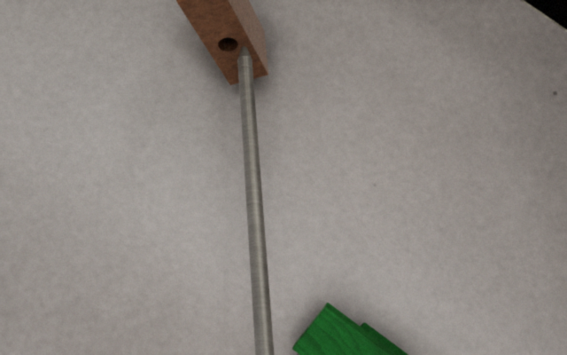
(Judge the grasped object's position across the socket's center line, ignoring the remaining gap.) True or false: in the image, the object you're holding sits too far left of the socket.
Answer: False
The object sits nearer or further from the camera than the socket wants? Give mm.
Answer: Nearer, 1.8 mm.
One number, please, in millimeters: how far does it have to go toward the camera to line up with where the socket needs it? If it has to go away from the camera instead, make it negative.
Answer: -1.8 mm
